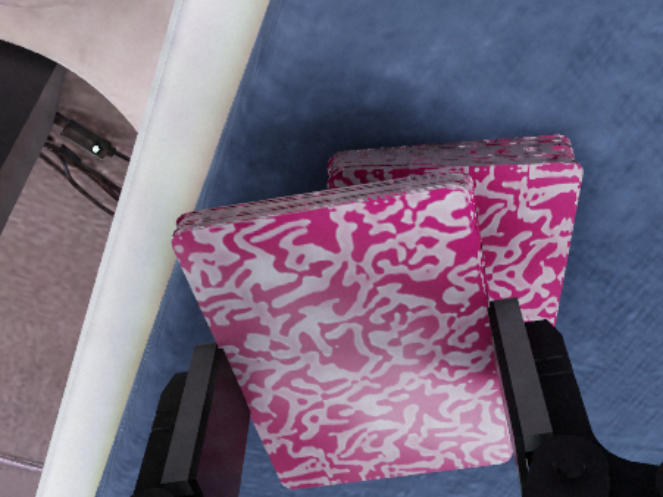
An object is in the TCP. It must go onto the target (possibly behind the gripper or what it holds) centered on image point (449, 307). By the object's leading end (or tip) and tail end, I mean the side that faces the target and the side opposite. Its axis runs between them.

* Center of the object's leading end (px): [362, 343]
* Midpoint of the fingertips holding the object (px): [362, 359]
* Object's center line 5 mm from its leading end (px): [362, 361]
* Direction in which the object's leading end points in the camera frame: [0.00, -0.57, 0.82]
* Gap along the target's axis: 23.7 mm
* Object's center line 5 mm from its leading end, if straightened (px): [363, 361]
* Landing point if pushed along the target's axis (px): [356, 269]
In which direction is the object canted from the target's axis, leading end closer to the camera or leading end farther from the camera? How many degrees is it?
0°
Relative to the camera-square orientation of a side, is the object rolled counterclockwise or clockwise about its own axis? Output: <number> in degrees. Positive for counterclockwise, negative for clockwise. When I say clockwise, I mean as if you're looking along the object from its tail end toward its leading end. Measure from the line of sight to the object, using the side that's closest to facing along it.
11
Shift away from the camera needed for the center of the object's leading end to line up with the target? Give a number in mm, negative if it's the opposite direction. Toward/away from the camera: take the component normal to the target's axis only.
17.2
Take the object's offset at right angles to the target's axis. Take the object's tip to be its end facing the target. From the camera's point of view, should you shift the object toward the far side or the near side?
The far side
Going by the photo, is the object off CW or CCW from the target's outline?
It's off 11° CCW.
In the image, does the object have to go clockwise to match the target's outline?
Yes.
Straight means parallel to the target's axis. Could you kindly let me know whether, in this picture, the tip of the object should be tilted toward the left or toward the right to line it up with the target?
The tip should be tilted toward the left.
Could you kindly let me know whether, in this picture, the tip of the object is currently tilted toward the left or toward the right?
The tip is tilted toward the right.
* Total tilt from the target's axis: 3°
